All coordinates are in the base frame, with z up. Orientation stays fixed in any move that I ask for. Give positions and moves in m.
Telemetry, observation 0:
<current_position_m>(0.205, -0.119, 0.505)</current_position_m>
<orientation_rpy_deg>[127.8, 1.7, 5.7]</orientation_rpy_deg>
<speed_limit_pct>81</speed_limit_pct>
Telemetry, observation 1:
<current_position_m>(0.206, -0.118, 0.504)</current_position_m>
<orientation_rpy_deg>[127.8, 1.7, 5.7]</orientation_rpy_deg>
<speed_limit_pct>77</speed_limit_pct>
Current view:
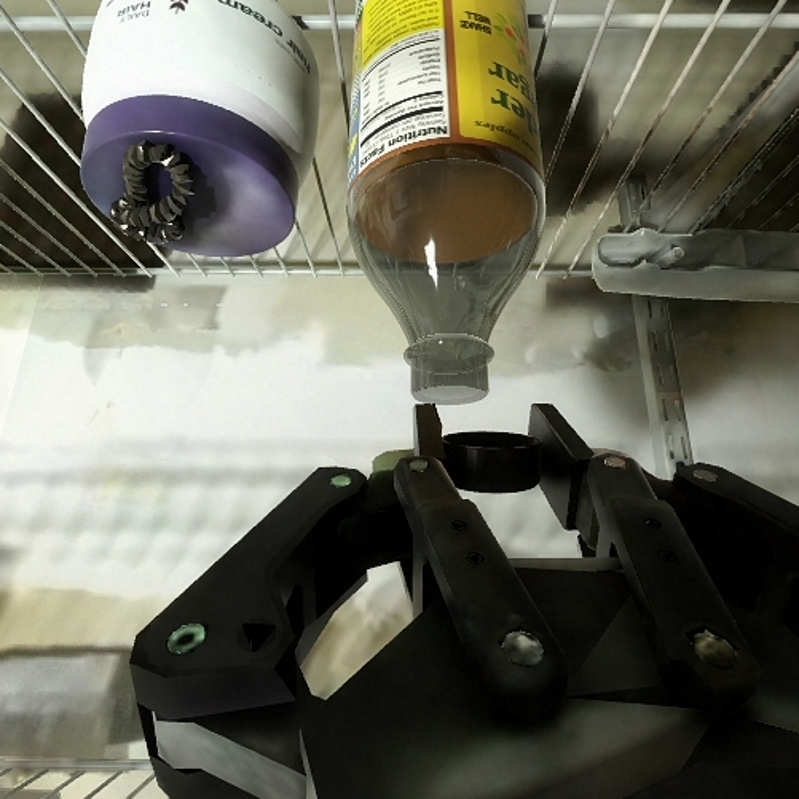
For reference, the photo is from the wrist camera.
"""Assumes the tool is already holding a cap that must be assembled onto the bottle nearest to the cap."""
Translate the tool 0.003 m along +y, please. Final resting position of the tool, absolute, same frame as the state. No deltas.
(0.206, -0.115, 0.504)
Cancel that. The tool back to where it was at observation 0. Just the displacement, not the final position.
(-0.001, -0.001, 0.001)
